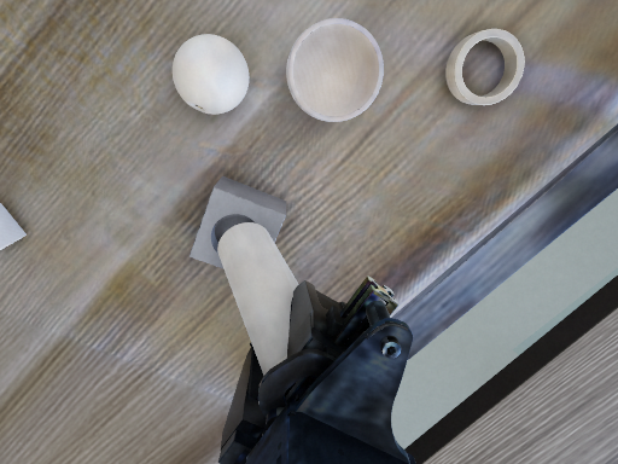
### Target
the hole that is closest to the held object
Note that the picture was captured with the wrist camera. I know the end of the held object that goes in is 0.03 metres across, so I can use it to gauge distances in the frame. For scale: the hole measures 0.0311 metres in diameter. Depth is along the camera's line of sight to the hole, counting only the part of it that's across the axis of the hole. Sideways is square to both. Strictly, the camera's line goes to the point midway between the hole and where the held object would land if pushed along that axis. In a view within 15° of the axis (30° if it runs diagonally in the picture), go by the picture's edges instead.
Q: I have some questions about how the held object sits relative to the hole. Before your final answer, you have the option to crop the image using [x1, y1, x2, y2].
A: [90, 130, 310, 350]
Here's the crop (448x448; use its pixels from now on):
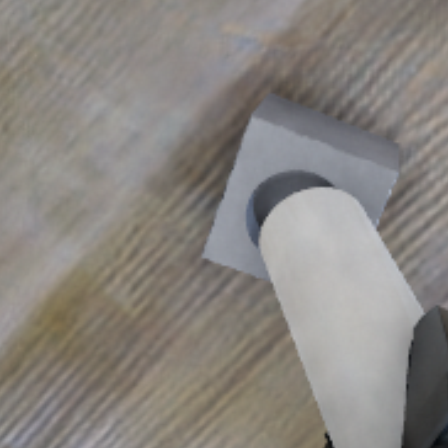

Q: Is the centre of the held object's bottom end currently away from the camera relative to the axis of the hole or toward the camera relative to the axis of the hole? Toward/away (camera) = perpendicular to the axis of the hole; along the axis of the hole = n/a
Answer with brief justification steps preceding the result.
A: Leading end at (314, 234), hole at (297, 220)
Gap along the axis ≈ 22.5 mm
Pushed straight in, it lands at (322, 208)
Its miss has a component of 18.9 px toward the camera
Scale that way ≈ 3.14 px/mm
Offset = 18.9 / 3.14 = 6.0 mm
Final answer: Toward

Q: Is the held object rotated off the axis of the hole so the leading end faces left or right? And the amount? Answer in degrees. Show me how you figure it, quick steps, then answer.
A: Leading end at (314, 234)
50 mm back along its center line: (370, 353)
If it were straight, that would be at (290, 316)
The difference has a component of 89.7 px right
At about 4.52 px/mm, that's 89.7 / 4.52 = 19.8 mm
Its back end leans asin(19.8 / 50) = 23° that way, so its leading end points left
Final answer: Left, 23 degrees

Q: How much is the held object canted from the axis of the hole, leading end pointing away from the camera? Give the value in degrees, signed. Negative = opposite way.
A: -7

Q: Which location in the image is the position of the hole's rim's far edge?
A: (282, 265)

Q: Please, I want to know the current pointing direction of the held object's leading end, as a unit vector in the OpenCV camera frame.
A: [-0.38, -0.51, 0.77]

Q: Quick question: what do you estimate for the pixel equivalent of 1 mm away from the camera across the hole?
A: 3.1

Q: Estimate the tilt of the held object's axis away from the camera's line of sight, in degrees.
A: 37 degrees

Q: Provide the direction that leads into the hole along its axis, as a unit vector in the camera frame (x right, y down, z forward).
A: [-0.04, -0.32, 0.95]

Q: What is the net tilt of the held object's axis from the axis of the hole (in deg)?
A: 24 degrees

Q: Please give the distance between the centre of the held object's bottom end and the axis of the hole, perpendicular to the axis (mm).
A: 8.3 mm
